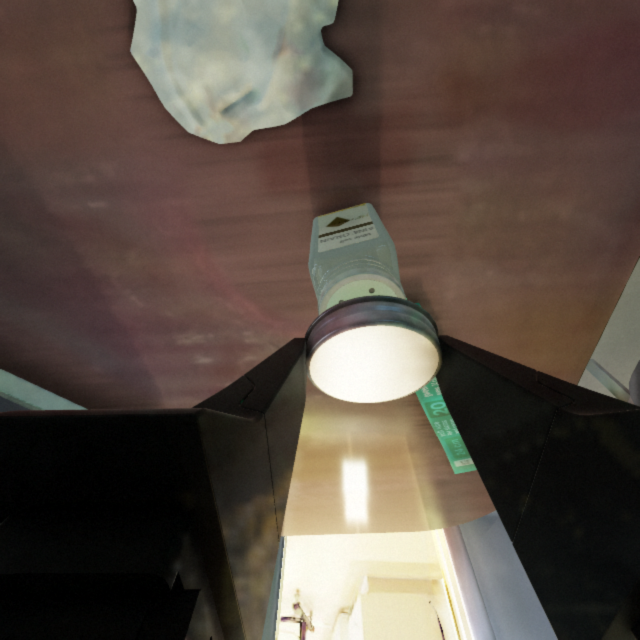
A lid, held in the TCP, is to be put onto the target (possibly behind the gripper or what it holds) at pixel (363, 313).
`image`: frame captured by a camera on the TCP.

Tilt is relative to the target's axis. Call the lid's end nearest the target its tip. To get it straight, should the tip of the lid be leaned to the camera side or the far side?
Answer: Lean it 12° to the far side.
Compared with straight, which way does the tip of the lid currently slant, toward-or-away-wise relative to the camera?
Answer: Toward the camera
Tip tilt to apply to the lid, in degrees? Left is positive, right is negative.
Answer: +3°
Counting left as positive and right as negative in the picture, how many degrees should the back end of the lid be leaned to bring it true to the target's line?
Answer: -3°
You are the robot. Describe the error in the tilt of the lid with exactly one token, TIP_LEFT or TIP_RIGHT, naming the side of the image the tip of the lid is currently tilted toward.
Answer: TIP_RIGHT
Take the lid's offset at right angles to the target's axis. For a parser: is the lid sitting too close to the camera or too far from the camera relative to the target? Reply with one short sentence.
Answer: It is too close to the camera.
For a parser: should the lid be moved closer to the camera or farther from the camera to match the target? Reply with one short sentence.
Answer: It should be moved farther from the camera.
